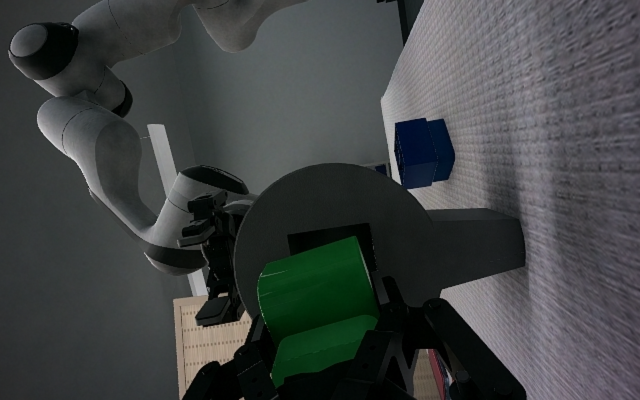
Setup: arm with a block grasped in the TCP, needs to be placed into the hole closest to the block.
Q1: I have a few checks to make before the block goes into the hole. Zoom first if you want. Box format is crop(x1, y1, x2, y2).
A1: crop(230, 200, 420, 390)
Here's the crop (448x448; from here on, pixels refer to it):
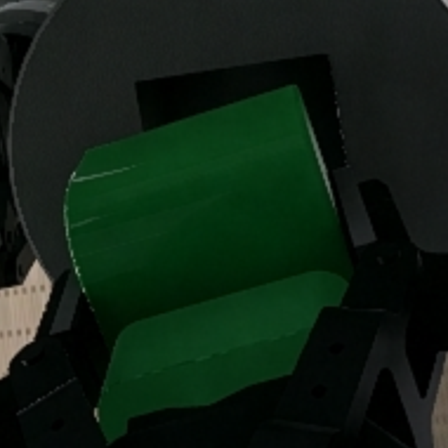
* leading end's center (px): (225, 218)
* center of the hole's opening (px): (245, 162)
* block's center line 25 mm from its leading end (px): (221, 264)
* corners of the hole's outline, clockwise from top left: (133, 81), (329, 52), (359, 245), (167, 266)
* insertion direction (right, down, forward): [0.12, -0.11, 0.99]
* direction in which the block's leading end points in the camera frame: [0.05, -0.17, 0.98]
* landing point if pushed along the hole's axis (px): (235, 177)
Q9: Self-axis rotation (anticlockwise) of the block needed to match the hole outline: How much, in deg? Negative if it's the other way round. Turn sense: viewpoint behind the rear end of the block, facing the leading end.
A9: -9
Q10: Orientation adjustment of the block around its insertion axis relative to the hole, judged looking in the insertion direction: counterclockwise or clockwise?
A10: clockwise
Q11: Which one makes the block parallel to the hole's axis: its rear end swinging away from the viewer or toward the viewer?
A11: toward
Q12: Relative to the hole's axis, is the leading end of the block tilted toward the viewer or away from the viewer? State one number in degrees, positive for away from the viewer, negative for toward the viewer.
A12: -2
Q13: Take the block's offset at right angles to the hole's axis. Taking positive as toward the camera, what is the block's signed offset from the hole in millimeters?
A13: -5.7 mm
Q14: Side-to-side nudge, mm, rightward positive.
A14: 2.0 mm
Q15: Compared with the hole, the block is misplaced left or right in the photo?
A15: Left
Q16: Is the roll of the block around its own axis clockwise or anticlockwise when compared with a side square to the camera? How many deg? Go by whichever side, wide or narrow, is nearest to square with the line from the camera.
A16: anticlockwise, 23°
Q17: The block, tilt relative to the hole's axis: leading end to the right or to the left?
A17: left
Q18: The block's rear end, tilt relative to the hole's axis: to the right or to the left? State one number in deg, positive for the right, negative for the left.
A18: 5
